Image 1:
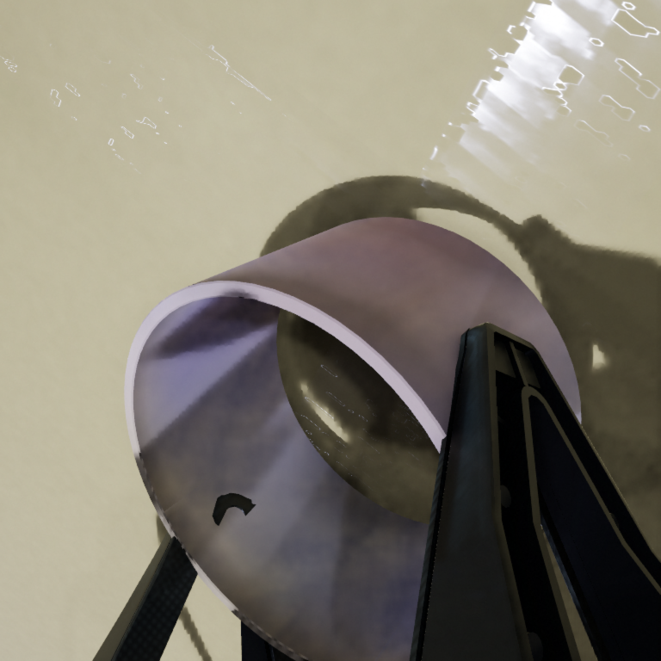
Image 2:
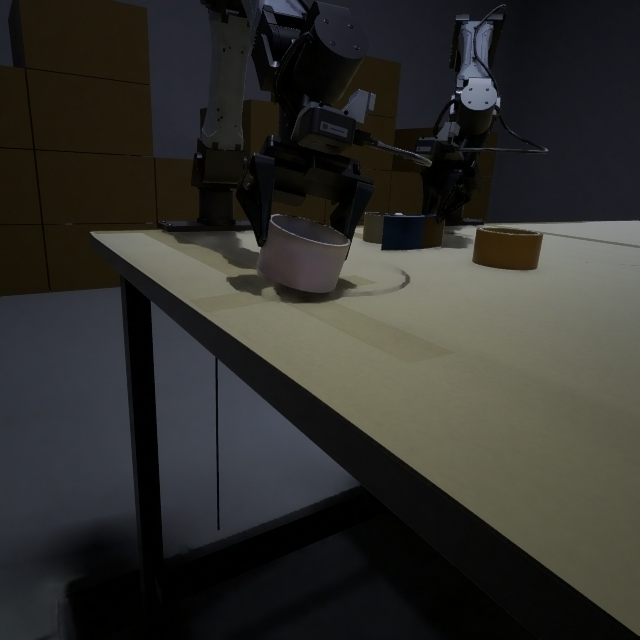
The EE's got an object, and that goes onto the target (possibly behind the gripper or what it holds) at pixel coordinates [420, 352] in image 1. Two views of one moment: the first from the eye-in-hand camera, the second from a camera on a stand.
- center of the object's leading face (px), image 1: (402, 387)
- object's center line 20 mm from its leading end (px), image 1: (357, 426)
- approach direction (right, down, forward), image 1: [0.33, -0.42, 0.85]
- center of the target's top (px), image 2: (294, 290)
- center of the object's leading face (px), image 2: (296, 274)
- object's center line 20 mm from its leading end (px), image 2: (302, 256)
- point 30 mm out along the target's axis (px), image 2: (295, 261)
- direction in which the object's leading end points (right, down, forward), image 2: [-0.29, 0.87, 0.39]
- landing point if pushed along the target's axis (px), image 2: (295, 290)
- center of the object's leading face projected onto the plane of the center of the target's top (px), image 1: (416, 356)
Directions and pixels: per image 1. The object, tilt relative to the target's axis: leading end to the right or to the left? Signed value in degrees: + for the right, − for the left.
15
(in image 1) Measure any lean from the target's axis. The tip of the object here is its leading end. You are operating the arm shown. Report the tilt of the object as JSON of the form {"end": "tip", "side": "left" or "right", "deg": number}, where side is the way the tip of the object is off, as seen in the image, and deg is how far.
{"end": "tip", "side": "right", "deg": 15}
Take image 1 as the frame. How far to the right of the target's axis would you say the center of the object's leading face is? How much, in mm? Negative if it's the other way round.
-1
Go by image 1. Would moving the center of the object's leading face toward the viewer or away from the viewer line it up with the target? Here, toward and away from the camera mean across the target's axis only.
toward
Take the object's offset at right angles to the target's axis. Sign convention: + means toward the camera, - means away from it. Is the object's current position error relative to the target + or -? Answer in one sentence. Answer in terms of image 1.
The error is -.
